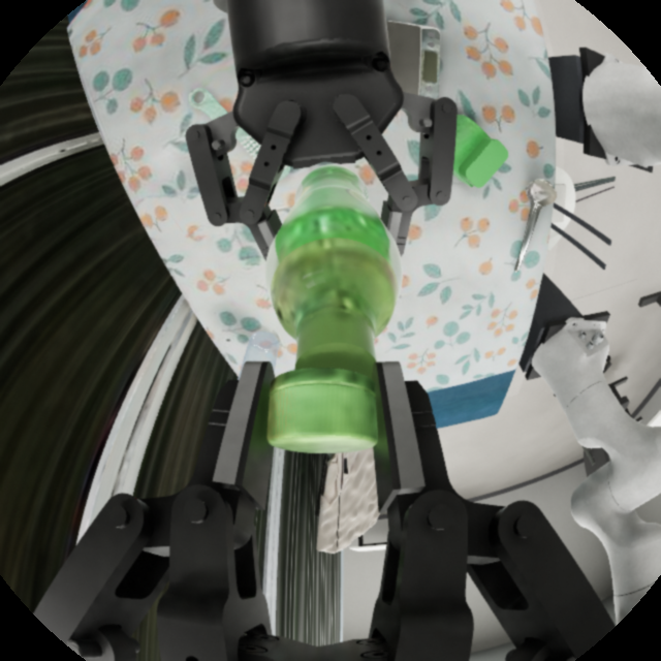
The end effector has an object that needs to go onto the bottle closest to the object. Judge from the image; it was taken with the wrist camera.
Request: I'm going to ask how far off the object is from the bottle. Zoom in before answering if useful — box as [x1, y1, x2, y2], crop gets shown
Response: [240, 290, 440, 490]
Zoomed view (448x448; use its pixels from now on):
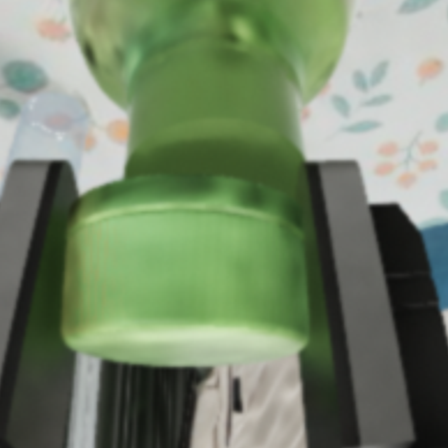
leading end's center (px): [186, 222]
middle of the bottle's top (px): [216, 185]
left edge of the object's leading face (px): [70, 220]
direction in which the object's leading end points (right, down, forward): [0.00, -0.84, 0.54]
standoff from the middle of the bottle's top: 6.1 mm
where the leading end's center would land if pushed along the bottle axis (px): [187, 186]

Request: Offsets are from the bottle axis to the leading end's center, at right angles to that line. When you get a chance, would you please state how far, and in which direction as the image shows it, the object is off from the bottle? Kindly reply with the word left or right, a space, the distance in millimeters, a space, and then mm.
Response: left 3.9 mm

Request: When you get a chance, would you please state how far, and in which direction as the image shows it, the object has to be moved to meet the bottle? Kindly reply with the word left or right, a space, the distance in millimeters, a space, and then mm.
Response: right 3.9 mm

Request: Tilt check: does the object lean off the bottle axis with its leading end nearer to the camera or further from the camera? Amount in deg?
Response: nearer, 16°

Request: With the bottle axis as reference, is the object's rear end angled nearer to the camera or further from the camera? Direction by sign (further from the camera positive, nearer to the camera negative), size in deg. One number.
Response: 16
